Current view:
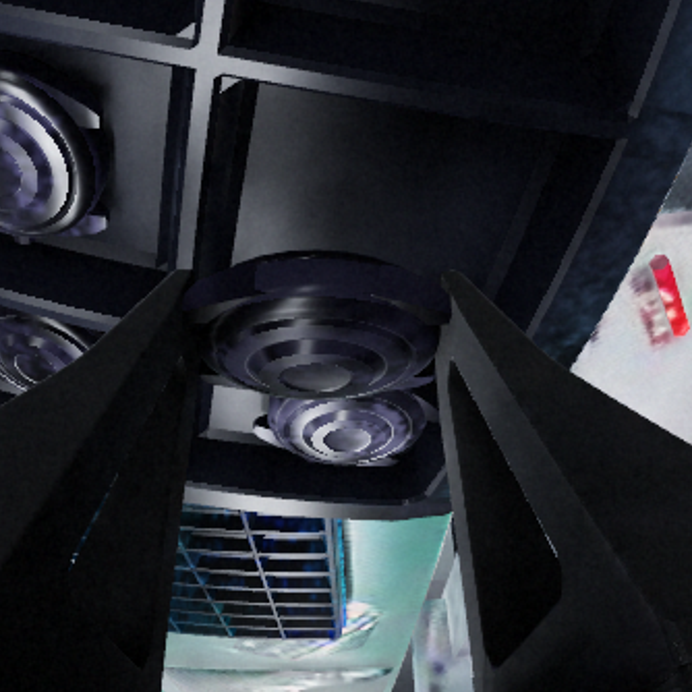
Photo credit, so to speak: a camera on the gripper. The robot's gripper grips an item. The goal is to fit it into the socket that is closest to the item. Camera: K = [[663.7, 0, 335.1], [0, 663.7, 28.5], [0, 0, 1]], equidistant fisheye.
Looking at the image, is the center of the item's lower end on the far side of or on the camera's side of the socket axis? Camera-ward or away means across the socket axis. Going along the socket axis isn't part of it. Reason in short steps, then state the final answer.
Leading end at (317, 310), socket at (390, 257)
Gap along the axis ≈ 9.4 mm
Pushed straight in, it lands at (317, 273)
Its miss has a component of 11.9 px away from the camera
Scale that way ≈ 4.11 px/mm
Offset = 11.9 / 4.11 = 2.9 mm
So: far side
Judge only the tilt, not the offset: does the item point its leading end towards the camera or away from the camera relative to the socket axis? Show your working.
Leading end at (317, 310)
10 mm back along its center line: (316, 363)
If it were straight, that would be at (316, 355)
The difference has a component of 10.1 px away from the camera
At about 3.94 px/mm, that's 10.1 / 3.94 = 2.6 mm
Its back end leans asin(2.6 / 10) = 15° that way, so its leading end points towards the camera
So: towards
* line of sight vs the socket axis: 42 degrees
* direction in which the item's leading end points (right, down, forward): [-0.01, -0.59, 0.80]
